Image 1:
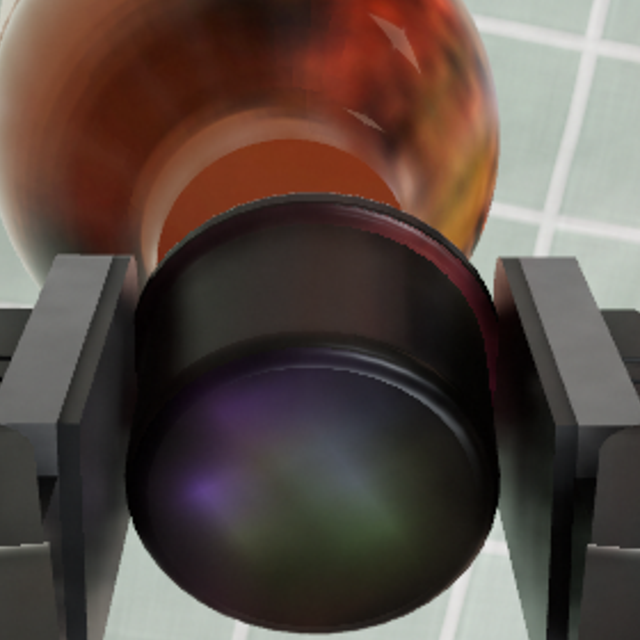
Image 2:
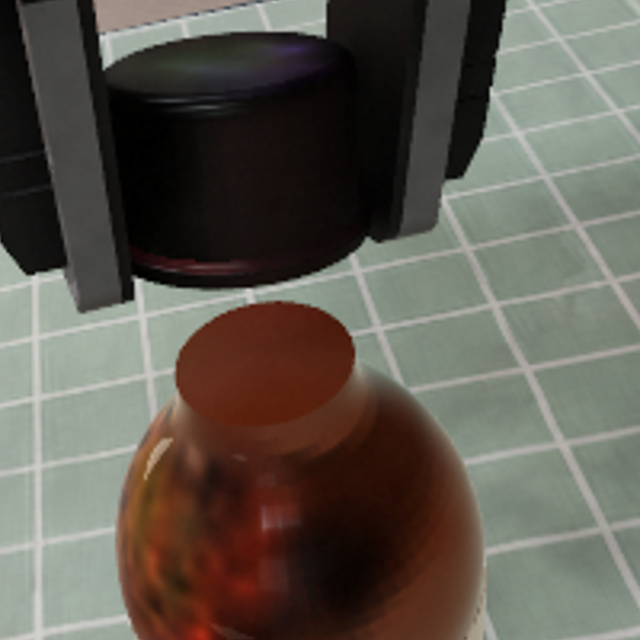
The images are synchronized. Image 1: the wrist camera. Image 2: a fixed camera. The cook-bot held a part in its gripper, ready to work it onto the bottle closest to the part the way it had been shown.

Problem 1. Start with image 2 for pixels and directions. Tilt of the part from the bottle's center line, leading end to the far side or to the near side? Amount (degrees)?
12 degrees to the near side

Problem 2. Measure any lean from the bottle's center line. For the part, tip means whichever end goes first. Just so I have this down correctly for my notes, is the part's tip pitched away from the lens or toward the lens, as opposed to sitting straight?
Toward

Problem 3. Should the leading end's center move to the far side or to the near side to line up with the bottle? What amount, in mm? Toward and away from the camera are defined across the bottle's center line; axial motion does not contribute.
0 mm

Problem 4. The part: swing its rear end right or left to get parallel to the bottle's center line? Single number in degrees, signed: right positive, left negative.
-6

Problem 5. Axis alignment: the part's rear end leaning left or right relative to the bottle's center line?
right
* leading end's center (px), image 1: (316, 351)
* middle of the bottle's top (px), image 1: (285, 261)
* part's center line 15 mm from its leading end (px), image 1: (313, 455)
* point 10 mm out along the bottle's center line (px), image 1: (296, 298)
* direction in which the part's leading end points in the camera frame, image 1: [0.03, -0.47, 0.88]
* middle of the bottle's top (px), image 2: (263, 360)
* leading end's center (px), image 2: (237, 233)
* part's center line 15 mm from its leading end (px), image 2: (227, 112)
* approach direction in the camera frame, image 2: [0.17, 0.64, 0.75]
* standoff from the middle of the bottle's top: 22 mm
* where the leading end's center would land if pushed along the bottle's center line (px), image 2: (260, 360)
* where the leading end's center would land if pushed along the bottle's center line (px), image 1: (288, 262)
